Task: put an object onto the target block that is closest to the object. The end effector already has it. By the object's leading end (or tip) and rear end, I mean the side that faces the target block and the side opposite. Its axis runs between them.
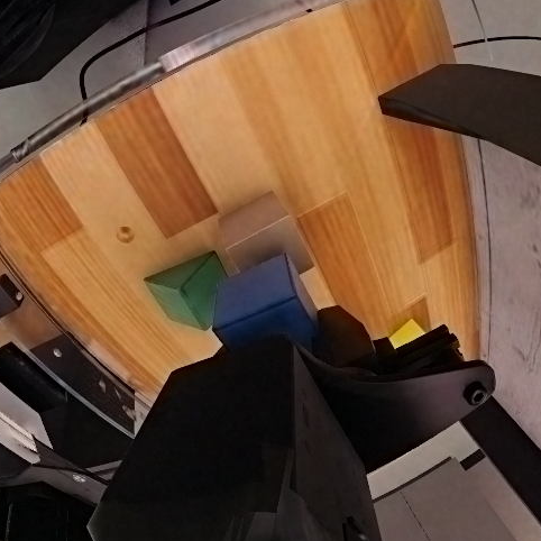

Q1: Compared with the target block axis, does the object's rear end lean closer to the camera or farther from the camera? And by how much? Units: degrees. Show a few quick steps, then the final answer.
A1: Leading end at [285, 323]
10 mm back along its center line: [288, 339]
If it were straight, that would be at [292, 340]
The difference has a component of 2.2 px closer to the camera
At about 1.73 px/mm, that's 2.2 / 1.73 = 1.3 mm
Its rear end leans asin(1.3 / 10) = 7° that way, so its leading end points farther from the camera
=> 7° closer
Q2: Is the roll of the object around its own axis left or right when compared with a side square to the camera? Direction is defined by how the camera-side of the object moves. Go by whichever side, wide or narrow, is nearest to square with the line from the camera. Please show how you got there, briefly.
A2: Across its leading end, its midline runs from [253, 336] to [318, 309]
Square to the camera, that would run from [250, 328] to [320, 317]
So it's rolled about 18° left
=> Left
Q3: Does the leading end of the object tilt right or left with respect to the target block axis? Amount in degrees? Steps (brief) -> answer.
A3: Leading end at [285, 323]
10 mm back along its center line: [288, 339]
If it were straight, that would be at [292, 340]
The difference has a component of 3.9 px left
At about 2.62 px/mm, that's 3.9 / 2.62 = 1.5 mm
Its rear end leans asin(1.5 / 10) = 9° that way, so its leading end points right
=> 9° right
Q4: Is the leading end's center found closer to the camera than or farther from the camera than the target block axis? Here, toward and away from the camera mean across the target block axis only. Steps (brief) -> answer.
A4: Leading end at [285, 323], target block at [272, 259]
Gap along the axis ≈ 18.3 mm
Pushed straight on, it lands at [273, 296]
Its miss has a component of 34.8 px farther from the camera
Scale that way ≈ 1.84 px/mm
Offset = 34.8 / 1.84 = 18.9 mm
=> Farther
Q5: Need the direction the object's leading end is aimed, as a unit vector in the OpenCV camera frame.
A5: [-0.11, -0.29, 0.95]
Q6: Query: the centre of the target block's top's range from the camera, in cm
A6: 15.0 cm
